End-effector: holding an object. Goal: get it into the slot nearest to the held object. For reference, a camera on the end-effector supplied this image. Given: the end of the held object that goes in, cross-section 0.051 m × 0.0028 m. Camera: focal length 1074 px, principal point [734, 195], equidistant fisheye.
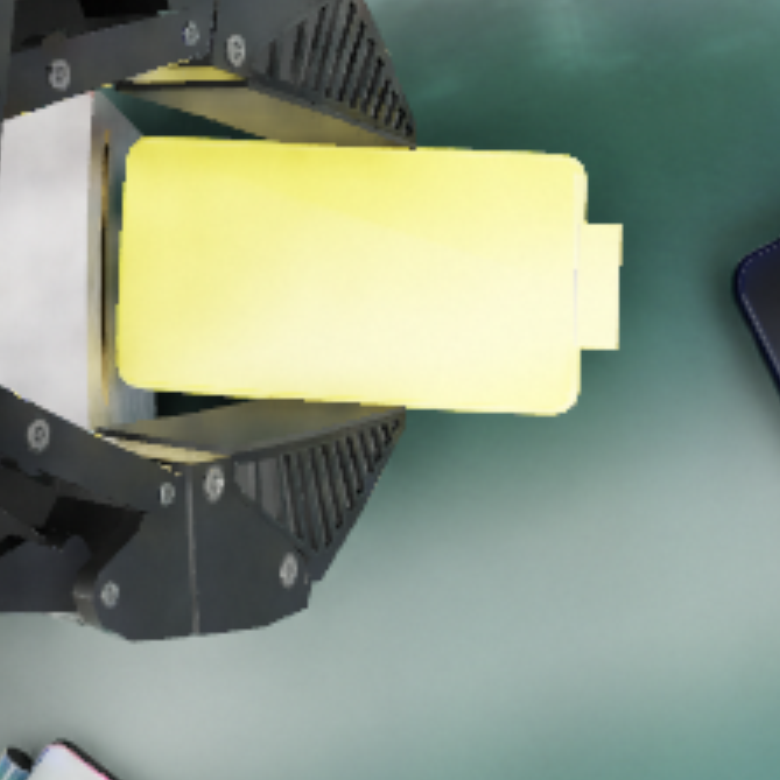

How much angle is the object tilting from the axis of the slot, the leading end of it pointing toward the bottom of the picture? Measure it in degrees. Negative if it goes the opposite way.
-6

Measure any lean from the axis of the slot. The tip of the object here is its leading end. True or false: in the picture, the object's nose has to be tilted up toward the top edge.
False

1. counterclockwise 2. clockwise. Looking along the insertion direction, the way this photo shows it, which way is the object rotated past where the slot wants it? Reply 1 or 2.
1

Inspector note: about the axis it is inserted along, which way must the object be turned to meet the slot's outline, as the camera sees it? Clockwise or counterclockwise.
clockwise

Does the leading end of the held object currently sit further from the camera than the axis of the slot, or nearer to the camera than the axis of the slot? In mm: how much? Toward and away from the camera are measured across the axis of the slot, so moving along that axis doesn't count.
Hard to tell from this view: probably between 8.0 mm nearer and 2.0 mm further. A closer look or another angle would help.

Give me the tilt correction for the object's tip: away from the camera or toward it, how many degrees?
Toward the camera, 6°

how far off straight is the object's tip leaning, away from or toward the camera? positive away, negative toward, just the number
+6°

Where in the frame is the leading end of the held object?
[119, 260]

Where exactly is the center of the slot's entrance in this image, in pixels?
[103, 263]

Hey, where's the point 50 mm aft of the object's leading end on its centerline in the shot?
[351, 274]

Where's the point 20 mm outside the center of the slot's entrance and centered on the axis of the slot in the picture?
[192, 259]

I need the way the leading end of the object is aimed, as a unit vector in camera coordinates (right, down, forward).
[-0.99, -0.05, -0.15]

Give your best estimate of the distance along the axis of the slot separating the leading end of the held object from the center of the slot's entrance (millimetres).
5.0 mm

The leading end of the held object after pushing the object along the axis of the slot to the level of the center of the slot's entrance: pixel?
[97, 261]

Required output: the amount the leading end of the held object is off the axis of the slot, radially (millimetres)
3.6 mm
